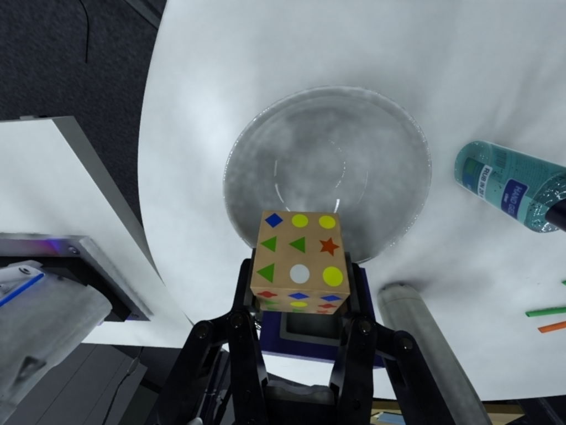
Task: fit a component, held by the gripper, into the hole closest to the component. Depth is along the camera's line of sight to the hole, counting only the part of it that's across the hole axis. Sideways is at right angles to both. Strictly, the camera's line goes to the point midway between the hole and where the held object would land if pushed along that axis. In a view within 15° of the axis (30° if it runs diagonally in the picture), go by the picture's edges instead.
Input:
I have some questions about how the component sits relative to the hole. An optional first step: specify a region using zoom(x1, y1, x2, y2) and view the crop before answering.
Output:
zoom(190, 170, 410, 390)
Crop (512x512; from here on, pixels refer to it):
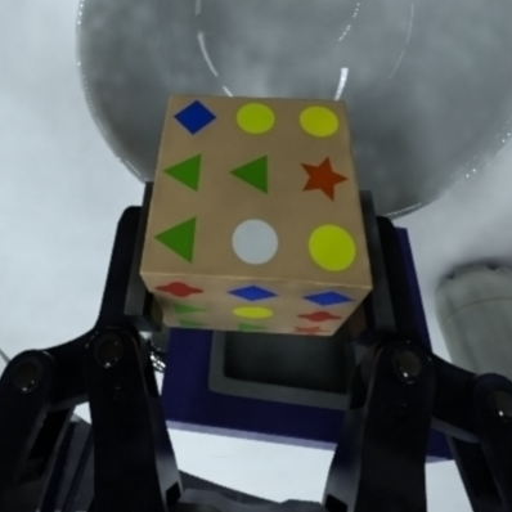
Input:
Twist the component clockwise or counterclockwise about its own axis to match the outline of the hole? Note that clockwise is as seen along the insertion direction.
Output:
Clockwise
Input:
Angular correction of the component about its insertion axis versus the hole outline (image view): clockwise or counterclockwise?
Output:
clockwise
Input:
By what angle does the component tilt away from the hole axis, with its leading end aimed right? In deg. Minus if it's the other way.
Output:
5
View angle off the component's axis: 20°
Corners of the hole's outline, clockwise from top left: (232, 244), (345, 259), (359, 396), (222, 377)
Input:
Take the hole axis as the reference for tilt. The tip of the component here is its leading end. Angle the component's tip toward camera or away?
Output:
toward
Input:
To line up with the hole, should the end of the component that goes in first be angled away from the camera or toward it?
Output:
toward
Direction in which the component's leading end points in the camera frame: [0.04, 0.63, 0.77]
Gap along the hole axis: 59.7 mm
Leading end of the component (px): (250, 249)
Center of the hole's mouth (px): (289, 313)
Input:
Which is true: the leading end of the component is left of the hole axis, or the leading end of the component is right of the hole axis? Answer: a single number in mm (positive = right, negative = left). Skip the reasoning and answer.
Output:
-25.2
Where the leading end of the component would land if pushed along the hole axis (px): (229, 303)
